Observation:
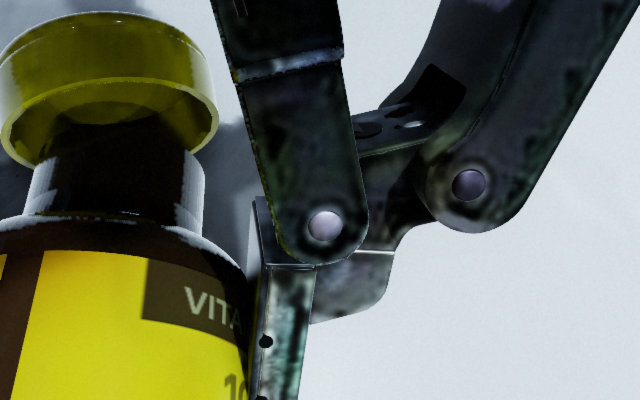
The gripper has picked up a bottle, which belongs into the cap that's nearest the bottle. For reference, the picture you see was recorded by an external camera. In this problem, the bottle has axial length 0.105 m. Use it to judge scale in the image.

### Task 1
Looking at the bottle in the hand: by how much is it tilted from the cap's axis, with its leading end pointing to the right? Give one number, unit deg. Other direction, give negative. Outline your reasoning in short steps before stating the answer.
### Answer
Leading end at (124, 175)
30 mm back along its center line: (101, 325)
If it were straight, that would be at (150, 328)
The difference has a component of 47.0 px to the left
At about 6.26 px/mm, that's 47.0 / 6.26 = 7.5 mm
Its rear end leans asin(7.5 / 30) = 14° that way, so its leading end points to the right
Answer: 14
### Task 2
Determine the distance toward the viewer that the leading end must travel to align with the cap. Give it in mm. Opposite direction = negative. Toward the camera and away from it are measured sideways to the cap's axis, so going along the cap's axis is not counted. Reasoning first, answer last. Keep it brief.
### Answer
Leading end at (124, 175), cap at (117, 135)
Gap along the axis ≈ 7.9 mm
Pushed straight in, it lands at (118, 140)
Its miss has a component of 4.9 px away from the viewer
Scale that way ≈ 2.41 px/mm
Offset = 4.9 / 2.41 = 2.0 mm
Answer: 2.0
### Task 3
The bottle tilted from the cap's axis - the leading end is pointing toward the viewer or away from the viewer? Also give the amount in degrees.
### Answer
Away, 11°
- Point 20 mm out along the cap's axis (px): (134, 231)
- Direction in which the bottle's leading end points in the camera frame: [-0.06, -0.84, 0.53]
